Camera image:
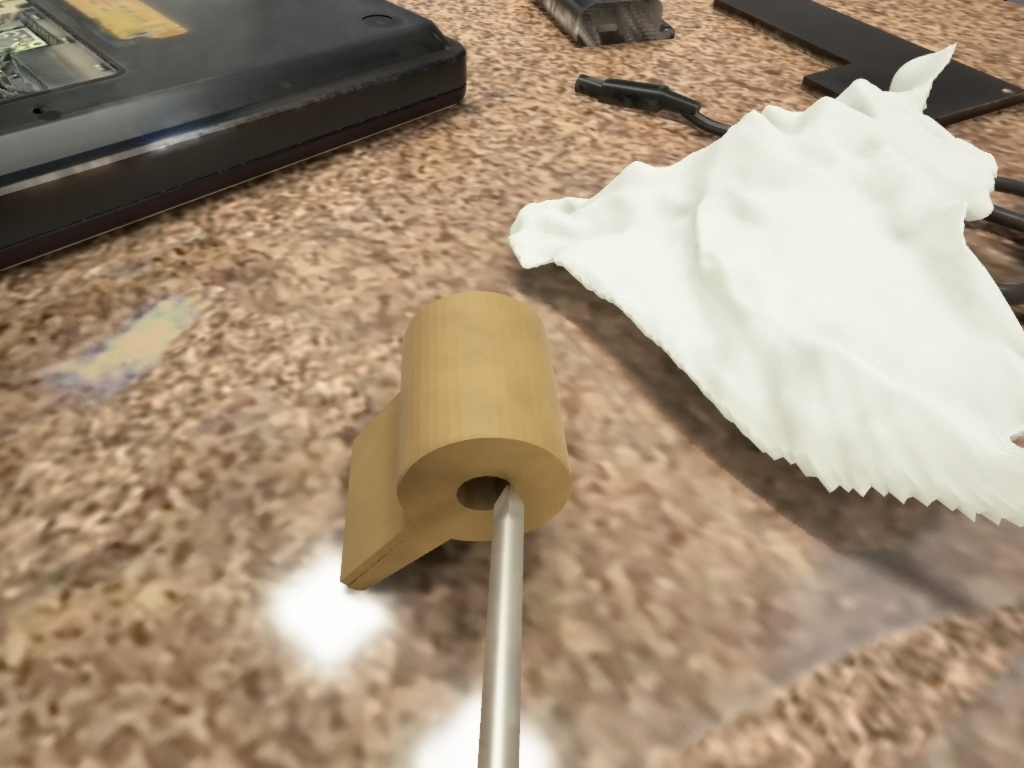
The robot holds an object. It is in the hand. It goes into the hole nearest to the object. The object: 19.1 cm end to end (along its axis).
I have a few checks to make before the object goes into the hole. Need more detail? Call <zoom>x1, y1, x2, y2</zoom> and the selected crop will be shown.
<zoom>360, 380, 680, 700</zoom>
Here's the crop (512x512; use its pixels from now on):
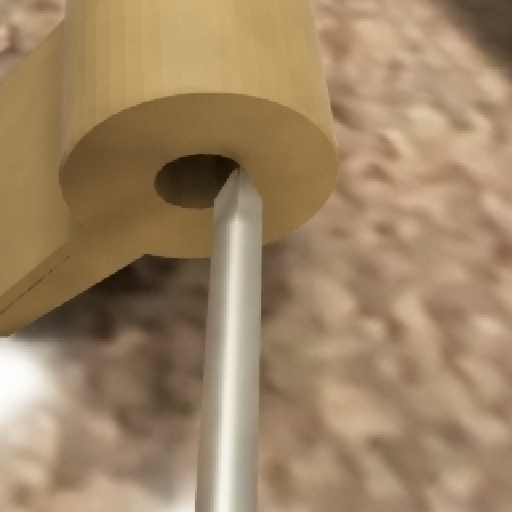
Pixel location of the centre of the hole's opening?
(200, 182)
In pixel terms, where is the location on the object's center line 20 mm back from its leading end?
(234, 321)
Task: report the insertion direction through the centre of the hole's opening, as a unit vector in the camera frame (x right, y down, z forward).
[-0.08, -0.71, 0.70]
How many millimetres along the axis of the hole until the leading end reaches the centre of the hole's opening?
1.5 mm
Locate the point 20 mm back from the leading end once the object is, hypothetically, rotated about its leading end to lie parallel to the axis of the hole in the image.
(256, 339)
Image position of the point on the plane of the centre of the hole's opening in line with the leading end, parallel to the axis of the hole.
(238, 159)
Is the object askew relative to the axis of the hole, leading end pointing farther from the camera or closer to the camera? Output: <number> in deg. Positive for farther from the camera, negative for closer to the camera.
+9
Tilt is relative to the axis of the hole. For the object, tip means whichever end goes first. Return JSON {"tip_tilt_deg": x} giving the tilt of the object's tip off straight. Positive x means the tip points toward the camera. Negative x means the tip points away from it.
{"tip_tilt_deg": -9}
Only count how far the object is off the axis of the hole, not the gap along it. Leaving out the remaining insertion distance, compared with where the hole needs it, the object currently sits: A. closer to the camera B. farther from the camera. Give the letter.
A
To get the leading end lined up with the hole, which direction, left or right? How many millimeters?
4.4 mm left
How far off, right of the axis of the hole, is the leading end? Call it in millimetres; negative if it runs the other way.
+4.4
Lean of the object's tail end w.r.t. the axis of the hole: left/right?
left
